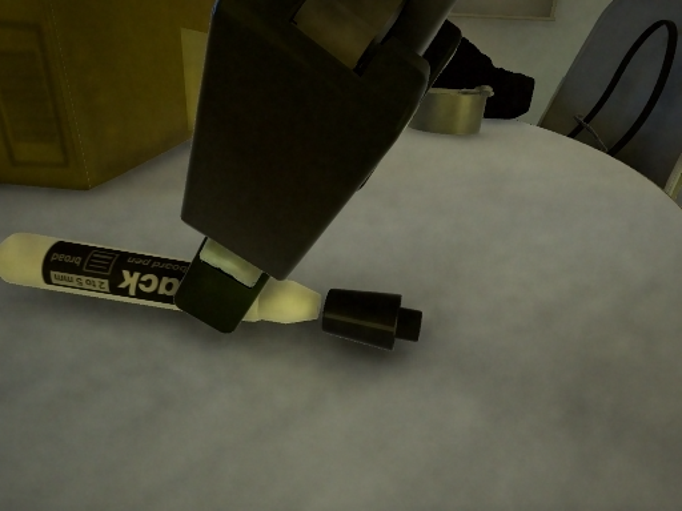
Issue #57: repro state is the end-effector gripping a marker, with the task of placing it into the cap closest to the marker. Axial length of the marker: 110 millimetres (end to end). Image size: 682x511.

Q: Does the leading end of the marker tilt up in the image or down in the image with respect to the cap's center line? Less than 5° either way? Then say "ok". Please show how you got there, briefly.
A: Leading end at [319, 306]
50 mm back along its center line: [176, 283]
If it were straight, that would be at [183, 282]
The difference has a component of 2.0 px down in the image
At about 2.89 px/mm, that's 2.0 / 2.89 = 0.7 mm
Its back end leans asin(0.7 / 50) = 1° that way, so its leading end points up in the image
So: ok
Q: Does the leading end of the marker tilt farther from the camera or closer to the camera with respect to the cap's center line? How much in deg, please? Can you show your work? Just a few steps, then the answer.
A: Leading end at [319, 306]
50 mm back along its center line: [176, 283]
If it were straight, that would be at [183, 282]
The difference has a component of 7.1 px closer to the camera
At about 1.54 px/mm, that's 7.1 / 1.54 = 4.6 mm
Its back end leans asin(4.6 / 50) = 5° that way, so its leading end points farther from the camera
So: 5° farther
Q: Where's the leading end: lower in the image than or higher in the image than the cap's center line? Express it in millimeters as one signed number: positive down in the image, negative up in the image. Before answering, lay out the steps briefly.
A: Leading end at [319, 306], cap at [328, 310]
Gap along the axis ≈ 3.4 mm
Pushed straight in, it lands at [329, 308]
Its miss has a component of 1.8 px up in the image
Scale that way ≈ 3.04 px/mm
Offset = 1.8 / 3.04 = 0.6 mm
So: -0.6
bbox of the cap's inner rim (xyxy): [322, 288, 334, 332]
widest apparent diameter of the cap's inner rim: 44 px
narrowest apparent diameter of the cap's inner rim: 8 px
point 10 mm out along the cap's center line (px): [299, 305]
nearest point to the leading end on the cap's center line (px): [318, 308]
